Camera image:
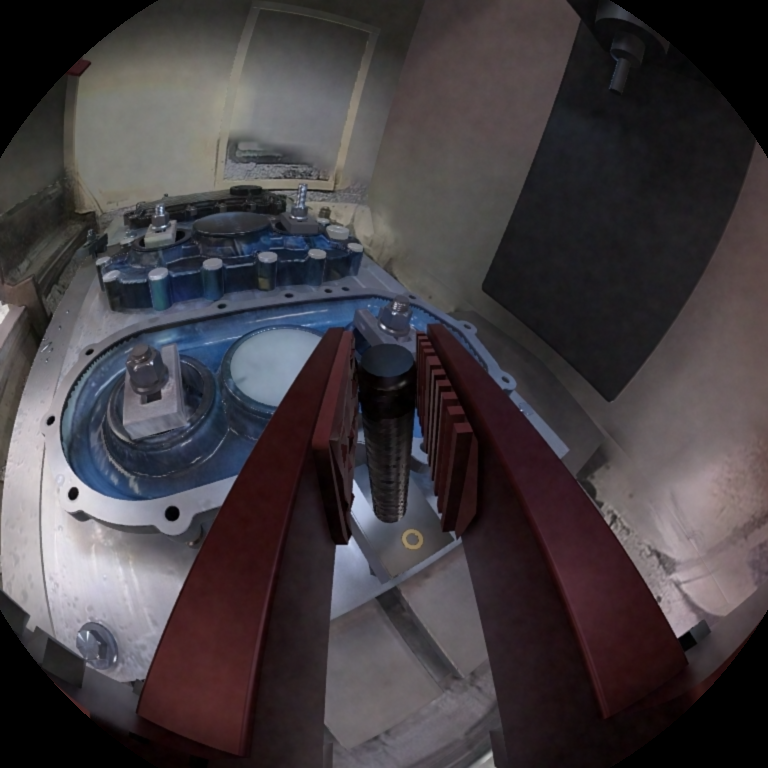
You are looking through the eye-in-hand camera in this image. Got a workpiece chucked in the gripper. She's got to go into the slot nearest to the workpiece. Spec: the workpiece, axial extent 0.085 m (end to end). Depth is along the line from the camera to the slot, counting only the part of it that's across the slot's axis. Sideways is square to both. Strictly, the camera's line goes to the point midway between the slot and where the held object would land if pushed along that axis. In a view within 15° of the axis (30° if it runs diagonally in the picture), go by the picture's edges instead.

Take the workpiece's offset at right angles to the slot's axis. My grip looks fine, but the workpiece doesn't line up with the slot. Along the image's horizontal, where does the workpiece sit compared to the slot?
To the right of it.
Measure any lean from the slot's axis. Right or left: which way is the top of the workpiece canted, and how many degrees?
Left, 13 degrees
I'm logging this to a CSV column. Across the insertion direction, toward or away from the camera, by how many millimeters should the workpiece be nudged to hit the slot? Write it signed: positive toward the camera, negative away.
-18.3
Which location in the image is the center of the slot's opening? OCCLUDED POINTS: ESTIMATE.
(373, 479)
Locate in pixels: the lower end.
(389, 508)
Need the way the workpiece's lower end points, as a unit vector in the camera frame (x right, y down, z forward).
[0.02, 0.73, 0.69]
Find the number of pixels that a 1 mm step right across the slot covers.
1.9
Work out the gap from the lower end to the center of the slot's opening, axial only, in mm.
14.7 mm
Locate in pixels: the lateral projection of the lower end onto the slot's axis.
(380, 465)
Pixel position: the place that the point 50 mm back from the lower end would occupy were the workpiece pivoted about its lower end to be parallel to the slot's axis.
(428, 447)
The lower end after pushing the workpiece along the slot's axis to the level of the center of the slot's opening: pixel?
(382, 519)
